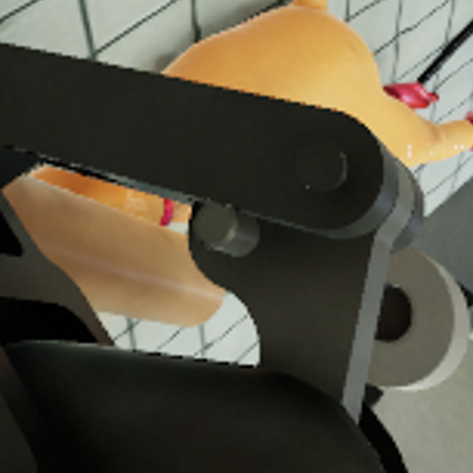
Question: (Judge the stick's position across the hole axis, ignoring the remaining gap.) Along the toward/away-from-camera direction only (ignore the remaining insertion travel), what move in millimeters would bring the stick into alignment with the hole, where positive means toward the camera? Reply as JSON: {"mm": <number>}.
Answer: {"mm": -7}
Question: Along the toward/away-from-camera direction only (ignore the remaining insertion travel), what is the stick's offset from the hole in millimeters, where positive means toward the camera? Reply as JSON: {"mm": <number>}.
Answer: {"mm": 7}
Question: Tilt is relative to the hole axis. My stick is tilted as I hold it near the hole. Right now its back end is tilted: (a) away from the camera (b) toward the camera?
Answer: b
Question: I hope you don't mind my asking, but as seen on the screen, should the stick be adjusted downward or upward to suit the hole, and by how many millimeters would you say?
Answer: Upward, 12 mm
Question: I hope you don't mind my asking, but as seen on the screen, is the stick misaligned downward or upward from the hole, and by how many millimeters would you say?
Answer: Downward, 12 mm
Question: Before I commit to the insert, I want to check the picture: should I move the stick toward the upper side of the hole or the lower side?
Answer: Move it toward the upper side in the picture.
